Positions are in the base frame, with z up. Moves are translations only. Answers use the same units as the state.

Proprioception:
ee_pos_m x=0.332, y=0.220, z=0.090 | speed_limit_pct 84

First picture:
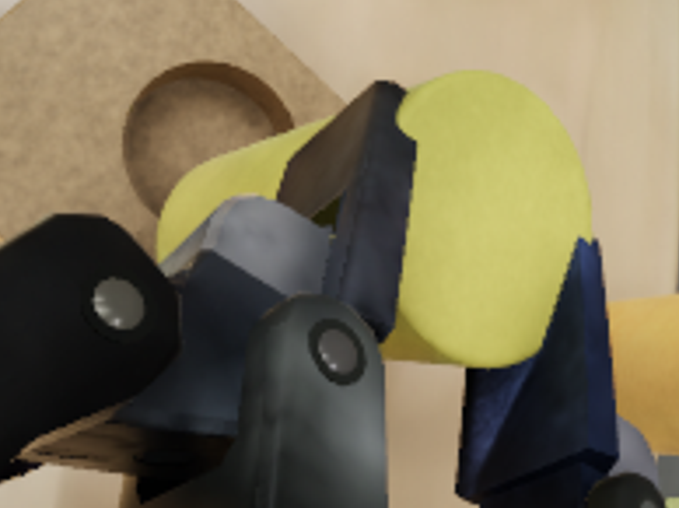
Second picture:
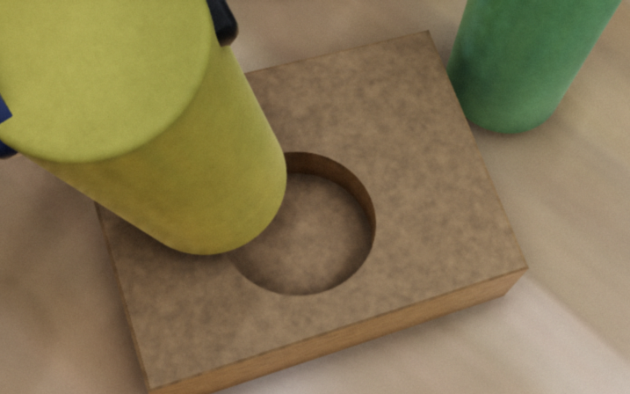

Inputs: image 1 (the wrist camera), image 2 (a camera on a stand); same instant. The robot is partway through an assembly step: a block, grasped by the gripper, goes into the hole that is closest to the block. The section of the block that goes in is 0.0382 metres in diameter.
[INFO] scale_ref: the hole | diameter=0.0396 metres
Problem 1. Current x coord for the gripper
0.332 m
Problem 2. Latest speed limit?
84%
